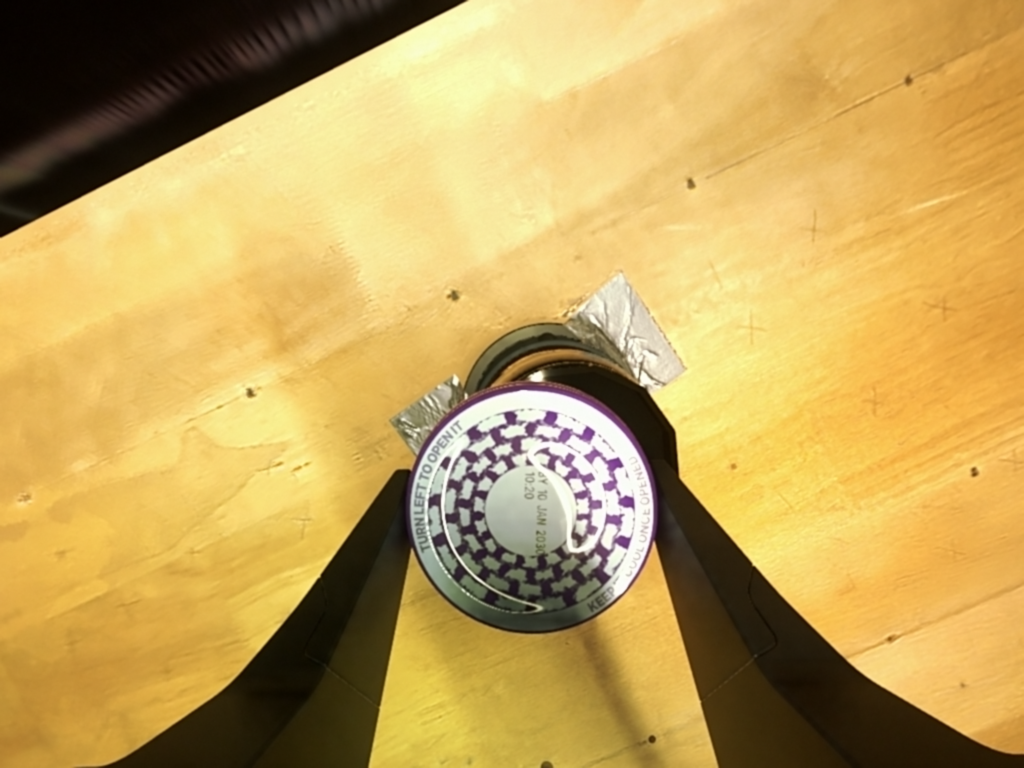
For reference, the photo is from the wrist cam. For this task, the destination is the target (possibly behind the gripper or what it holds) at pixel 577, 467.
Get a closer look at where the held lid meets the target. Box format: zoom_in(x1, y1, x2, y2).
zoom_in(310, 298, 780, 768)
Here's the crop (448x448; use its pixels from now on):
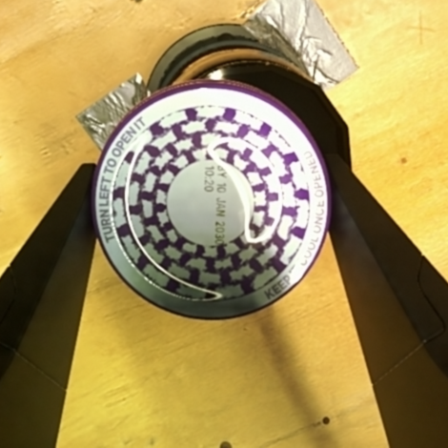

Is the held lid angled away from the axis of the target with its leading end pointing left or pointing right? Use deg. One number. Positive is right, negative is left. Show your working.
Leading end at (209, 195)
10 mm back along its center line: (210, 207)
If it were straight, that would be at (210, 208)
The difference has a component of 0.1 px left
At about 3.77 px/mm, that's 0.1 / 3.77 = 0.0 mm
Its back end leans asin(0.0 / 10) = 0° that way
Final answer: 0

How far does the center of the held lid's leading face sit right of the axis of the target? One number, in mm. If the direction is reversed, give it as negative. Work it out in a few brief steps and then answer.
Leading end at (209, 195), target at (255, 161)
Gap along the axis ≈ 8.4 mm
Pushed straight on, it lands at (209, 186)
Its miss has a component of 51.0 px left
Scale that way ≈ 3.24 px/mm
Offset = 51.0 / 3.24 = 15.7 mm
Final answer: -15.7

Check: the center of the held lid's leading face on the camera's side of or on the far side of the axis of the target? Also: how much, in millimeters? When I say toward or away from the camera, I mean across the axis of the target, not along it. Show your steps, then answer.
Leading end at (209, 195), target at (255, 161)
Gap along the axis ≈ 8.4 mm
Pushed straight on, it lands at (209, 186)
Its miss has a component of 12.1 px away from the camera
Scale that way ≈ 3.19 px/mm
Offset = 12.1 / 3.19 = 3.8 mm
Final answer: Far side, 3.8 mm
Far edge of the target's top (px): (280, 253)
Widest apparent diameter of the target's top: 198 px
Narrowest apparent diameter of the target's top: 189 px
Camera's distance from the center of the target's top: 12.9 cm
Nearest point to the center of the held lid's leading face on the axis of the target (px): (259, 168)
